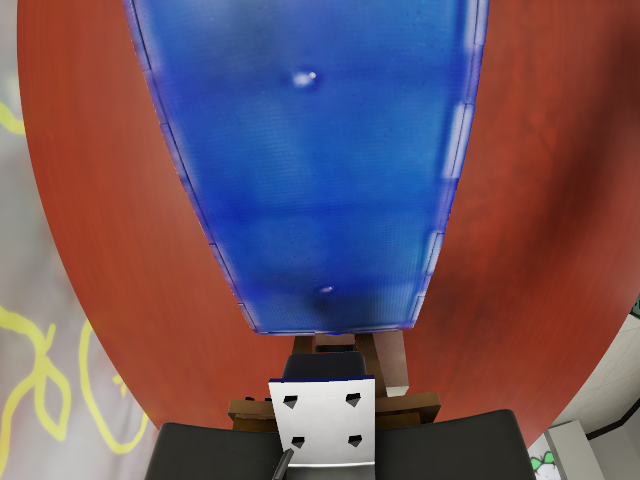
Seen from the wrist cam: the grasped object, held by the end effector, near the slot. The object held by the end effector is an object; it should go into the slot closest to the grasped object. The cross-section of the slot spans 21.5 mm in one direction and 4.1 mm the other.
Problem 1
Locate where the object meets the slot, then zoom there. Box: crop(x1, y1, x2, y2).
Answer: crop(260, 240, 380, 360)
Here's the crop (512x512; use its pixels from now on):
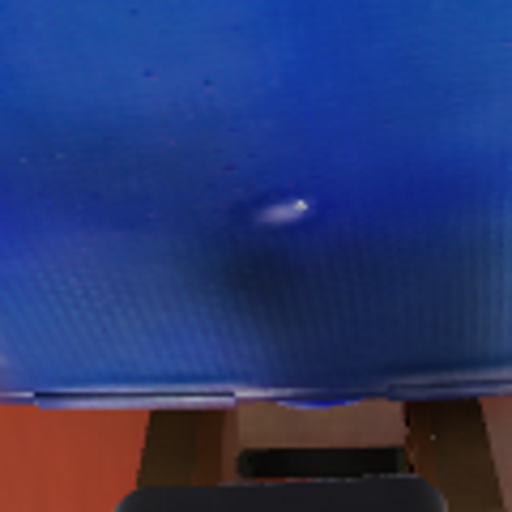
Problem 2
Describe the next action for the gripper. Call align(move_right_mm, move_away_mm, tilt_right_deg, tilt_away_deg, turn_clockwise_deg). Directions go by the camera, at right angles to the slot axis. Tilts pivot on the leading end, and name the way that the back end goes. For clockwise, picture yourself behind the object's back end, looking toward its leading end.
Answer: align(0.1, -1.7, 0, 1, 1)
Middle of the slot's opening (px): (326, 462)
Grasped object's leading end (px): (320, 399)
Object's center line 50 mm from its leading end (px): (304, 170)
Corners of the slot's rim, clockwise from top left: (247, 450), (404, 447), (405, 474), (247, 477)
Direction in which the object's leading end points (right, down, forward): [0.07, 0.69, 0.72]
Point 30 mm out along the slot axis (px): (317, 358)
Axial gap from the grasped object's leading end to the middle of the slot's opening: 16 mm
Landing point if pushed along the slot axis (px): (324, 451)
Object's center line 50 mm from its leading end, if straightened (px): (301, 163)
